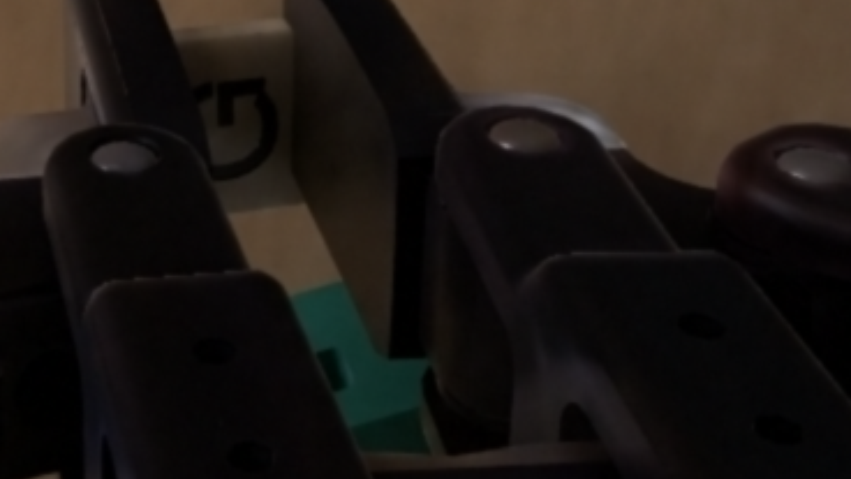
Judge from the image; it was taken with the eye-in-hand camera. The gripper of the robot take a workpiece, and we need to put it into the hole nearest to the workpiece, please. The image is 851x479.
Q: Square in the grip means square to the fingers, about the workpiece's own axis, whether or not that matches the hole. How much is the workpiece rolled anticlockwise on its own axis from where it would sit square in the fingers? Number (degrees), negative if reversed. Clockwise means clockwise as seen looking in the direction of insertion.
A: +7
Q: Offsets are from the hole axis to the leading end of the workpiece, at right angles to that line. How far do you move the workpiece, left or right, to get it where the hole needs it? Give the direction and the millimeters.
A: 2 mm left
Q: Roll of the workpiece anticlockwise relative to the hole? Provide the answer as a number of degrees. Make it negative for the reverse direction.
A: +5
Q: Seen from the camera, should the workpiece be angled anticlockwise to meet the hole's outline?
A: No
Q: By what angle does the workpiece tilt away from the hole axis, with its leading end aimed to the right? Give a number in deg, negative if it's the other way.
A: -13
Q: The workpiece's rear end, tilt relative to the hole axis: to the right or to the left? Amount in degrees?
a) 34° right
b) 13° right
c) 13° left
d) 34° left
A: b
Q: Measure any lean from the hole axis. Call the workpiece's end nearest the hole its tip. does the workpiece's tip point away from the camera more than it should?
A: no
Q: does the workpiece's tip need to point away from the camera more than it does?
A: yes
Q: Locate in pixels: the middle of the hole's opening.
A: [249, 394]
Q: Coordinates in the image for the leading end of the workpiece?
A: [216, 209]
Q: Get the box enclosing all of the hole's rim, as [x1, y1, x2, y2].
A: [146, 345, 357, 444]
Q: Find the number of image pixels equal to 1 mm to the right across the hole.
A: 9.6
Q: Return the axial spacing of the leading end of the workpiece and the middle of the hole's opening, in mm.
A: 22 mm
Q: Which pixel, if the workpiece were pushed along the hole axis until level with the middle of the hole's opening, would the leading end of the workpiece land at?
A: [269, 391]
